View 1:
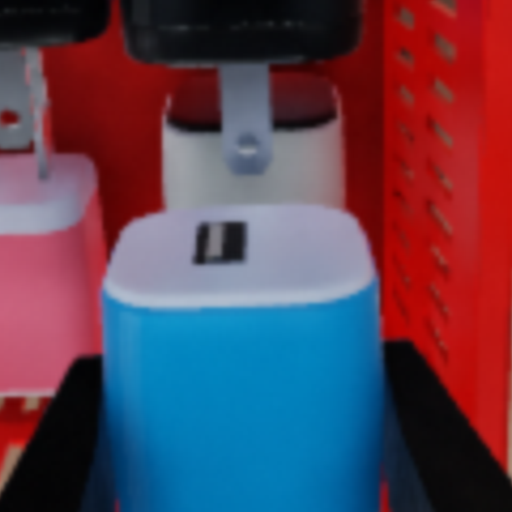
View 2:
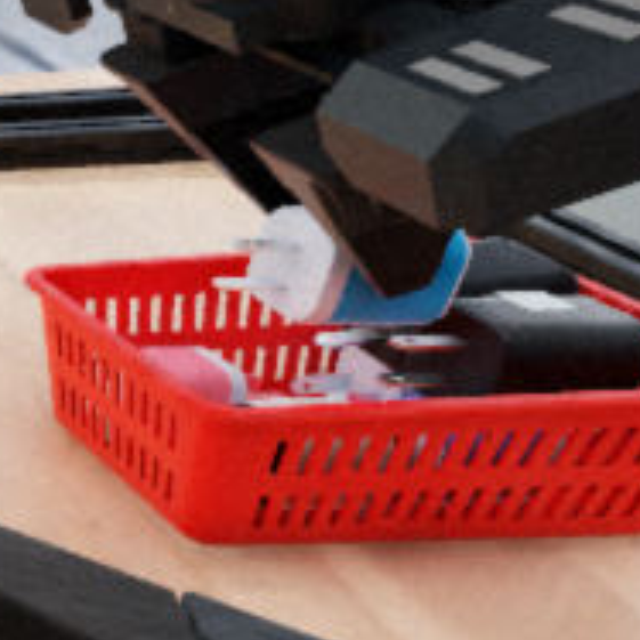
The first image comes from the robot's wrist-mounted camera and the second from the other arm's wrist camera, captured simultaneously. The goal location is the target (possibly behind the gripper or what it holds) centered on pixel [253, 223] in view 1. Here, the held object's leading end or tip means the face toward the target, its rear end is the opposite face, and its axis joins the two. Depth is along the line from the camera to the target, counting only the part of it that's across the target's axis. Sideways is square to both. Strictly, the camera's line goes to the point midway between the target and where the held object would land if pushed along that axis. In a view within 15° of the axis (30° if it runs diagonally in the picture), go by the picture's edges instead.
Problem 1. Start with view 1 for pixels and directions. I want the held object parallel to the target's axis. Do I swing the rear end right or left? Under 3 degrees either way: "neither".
neither
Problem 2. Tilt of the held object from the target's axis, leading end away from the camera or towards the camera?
away
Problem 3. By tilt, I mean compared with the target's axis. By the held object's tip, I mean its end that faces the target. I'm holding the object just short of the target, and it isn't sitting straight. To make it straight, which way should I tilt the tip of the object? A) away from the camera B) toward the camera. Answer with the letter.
B
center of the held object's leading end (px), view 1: (246,323)
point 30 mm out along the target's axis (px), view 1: (249,313)
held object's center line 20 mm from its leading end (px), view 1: (245,400)
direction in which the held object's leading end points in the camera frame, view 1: [0.02, -0.30, 0.95]
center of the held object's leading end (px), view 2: (335,312)
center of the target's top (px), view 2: (308,411)
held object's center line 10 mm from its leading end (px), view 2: (346,282)
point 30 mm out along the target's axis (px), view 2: (332,323)
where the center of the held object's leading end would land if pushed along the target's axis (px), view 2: (309,410)
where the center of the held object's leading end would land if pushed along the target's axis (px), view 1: (251,221)
